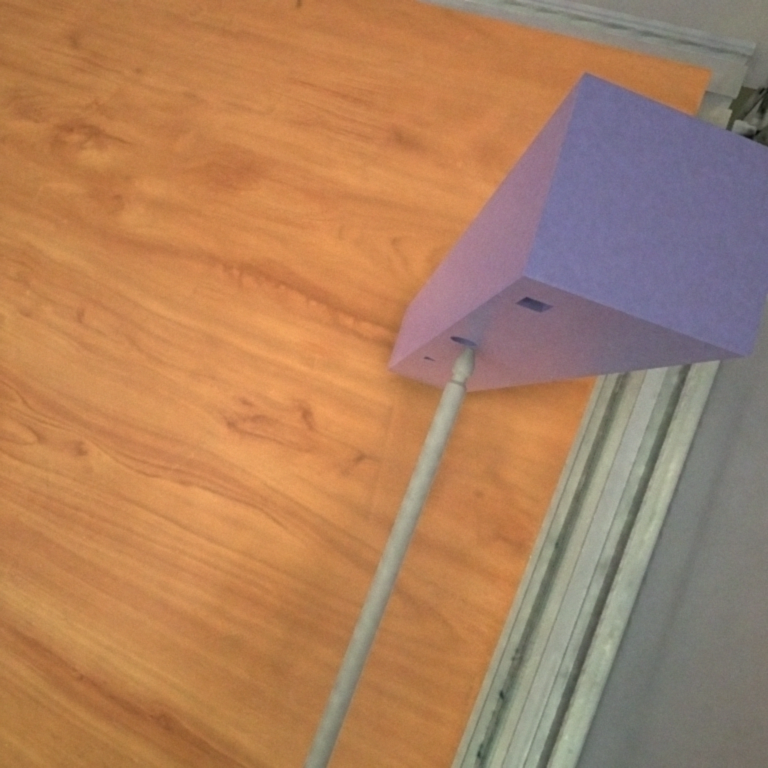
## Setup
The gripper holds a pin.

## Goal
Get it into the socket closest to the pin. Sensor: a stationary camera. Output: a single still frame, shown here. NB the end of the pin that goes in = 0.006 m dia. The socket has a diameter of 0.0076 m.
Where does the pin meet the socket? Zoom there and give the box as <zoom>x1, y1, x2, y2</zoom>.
<zoom>380, 320, 520, 460</zoom>
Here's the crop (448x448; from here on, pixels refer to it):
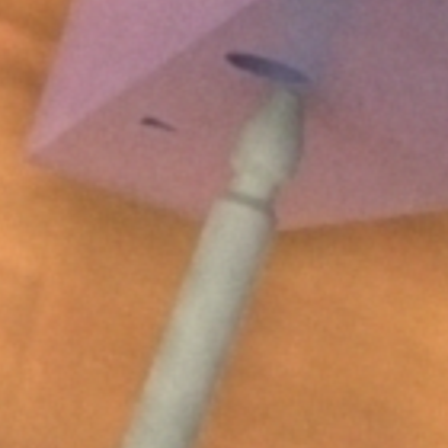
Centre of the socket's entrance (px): (266, 68)
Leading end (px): (290, 92)
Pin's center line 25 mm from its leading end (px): (194, 351)
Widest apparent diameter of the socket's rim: 87 px
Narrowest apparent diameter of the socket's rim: 19 px
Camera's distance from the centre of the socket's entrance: 13.3 cm
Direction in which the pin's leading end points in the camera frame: [0.36, -0.93, 0.08]
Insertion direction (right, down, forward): [0.31, -0.95, 0.09]
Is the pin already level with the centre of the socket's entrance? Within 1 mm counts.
Yes
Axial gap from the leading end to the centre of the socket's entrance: 0.2 mm
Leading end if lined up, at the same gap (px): (266, 70)
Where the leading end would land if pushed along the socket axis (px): (291, 90)
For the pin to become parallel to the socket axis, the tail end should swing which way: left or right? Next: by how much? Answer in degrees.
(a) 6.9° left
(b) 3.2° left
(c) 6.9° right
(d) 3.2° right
d
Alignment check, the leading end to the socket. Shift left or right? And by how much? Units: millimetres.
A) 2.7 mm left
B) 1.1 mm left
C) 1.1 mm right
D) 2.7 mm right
A
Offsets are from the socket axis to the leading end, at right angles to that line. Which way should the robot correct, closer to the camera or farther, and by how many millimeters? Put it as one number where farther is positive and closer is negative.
-5.9 mm
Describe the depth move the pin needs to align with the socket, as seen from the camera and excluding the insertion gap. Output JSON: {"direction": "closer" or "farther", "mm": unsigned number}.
{"direction": "closer", "mm": 5.9}
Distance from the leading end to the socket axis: 6.4 mm
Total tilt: 3.2°
